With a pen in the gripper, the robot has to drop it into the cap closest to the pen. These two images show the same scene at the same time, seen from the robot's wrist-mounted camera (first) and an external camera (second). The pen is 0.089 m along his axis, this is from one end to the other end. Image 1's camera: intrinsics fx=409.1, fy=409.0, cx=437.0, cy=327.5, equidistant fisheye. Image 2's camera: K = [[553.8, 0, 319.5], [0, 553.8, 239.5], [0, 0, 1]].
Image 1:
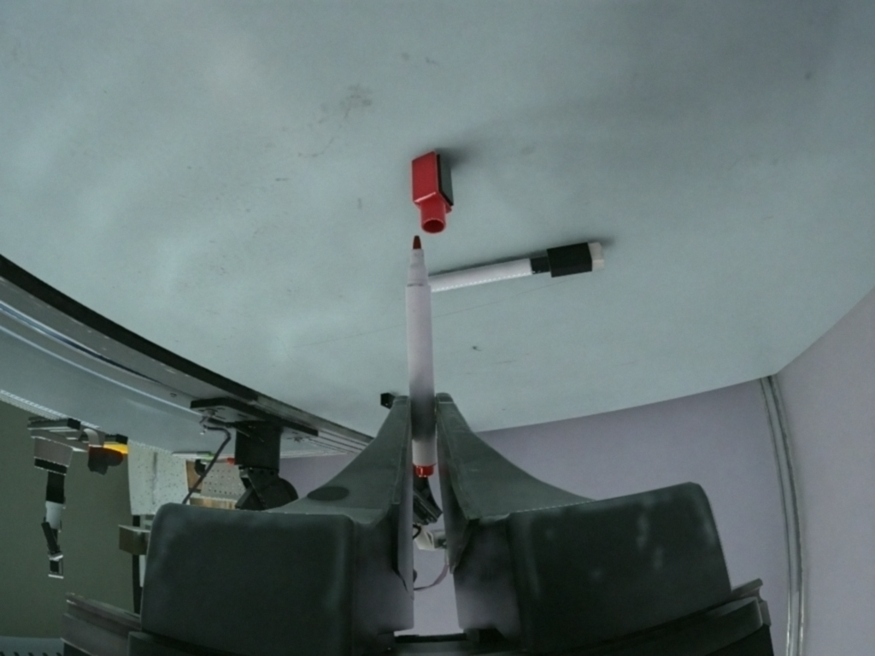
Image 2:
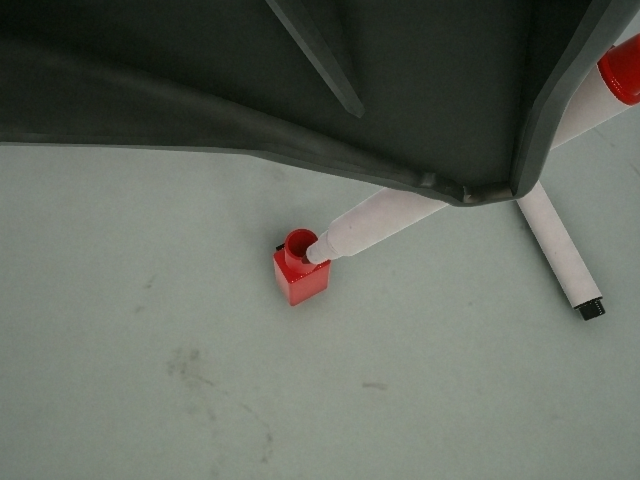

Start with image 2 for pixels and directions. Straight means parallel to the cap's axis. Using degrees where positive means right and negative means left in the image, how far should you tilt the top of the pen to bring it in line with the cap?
-30°
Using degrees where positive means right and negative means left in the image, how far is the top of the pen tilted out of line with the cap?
30°
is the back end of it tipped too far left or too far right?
right
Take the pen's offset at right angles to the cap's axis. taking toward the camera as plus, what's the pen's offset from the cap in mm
+6 mm
